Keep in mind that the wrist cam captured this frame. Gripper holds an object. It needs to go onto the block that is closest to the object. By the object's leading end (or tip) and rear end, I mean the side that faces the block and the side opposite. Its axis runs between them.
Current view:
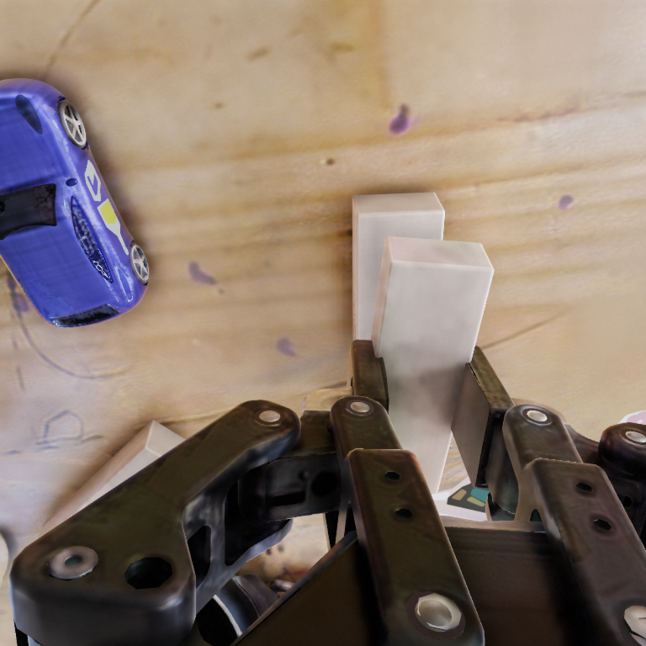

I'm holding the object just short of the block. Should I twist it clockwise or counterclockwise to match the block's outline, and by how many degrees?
Counterclockwise, 6 degrees.

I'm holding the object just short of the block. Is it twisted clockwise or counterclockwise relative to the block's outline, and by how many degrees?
Clockwise, 6 degrees.

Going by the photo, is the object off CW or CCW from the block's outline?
It's off 6° CW.

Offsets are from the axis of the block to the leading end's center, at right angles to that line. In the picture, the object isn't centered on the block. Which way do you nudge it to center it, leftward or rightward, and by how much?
Leftward, 1.7 mm

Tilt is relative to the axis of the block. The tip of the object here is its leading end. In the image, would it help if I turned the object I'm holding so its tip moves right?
No
